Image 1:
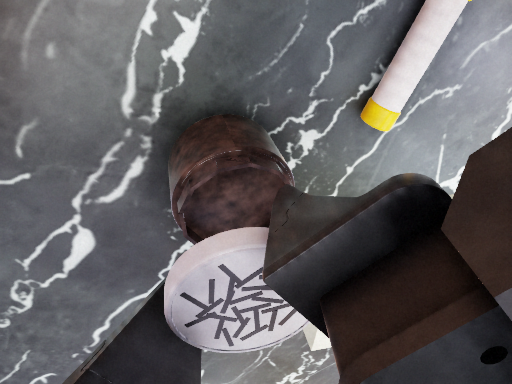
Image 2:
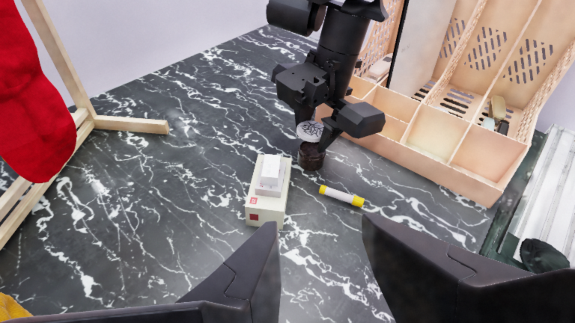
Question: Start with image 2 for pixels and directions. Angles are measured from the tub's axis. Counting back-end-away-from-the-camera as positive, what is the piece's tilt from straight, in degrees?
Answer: 5 degrees
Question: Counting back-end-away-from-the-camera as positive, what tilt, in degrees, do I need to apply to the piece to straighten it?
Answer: -5 degrees
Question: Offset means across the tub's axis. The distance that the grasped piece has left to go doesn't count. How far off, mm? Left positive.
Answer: 5.0 mm
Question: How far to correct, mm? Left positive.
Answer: -5.0 mm
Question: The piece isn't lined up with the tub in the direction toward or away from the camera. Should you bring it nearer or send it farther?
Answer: Nearer
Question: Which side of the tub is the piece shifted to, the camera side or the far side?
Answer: The far side, 3.9 mm.
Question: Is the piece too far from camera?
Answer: Yes
